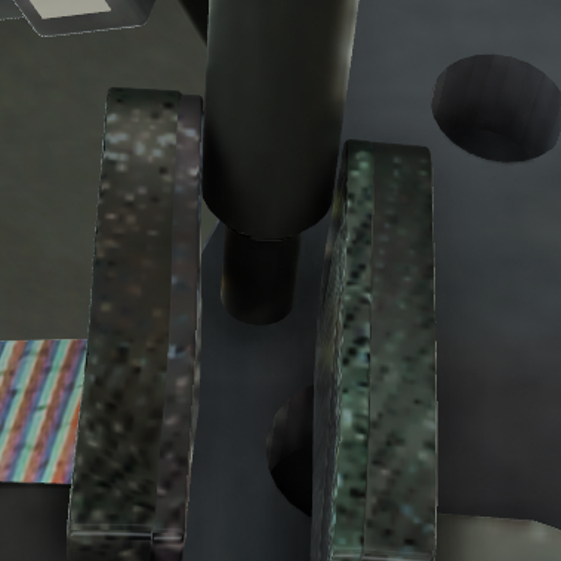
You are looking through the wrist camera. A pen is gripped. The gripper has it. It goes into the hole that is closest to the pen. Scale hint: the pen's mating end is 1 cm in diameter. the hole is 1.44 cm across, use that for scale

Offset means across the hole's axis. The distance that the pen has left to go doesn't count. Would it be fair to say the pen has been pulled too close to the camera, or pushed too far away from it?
pushed
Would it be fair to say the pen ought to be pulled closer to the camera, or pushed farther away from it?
pulled
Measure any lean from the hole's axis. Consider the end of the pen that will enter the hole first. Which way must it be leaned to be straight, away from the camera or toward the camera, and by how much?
Away from the camera, 9°
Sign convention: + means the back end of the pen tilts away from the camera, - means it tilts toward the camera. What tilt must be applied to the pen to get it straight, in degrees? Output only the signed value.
-9
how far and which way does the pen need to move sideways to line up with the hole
10 mm right
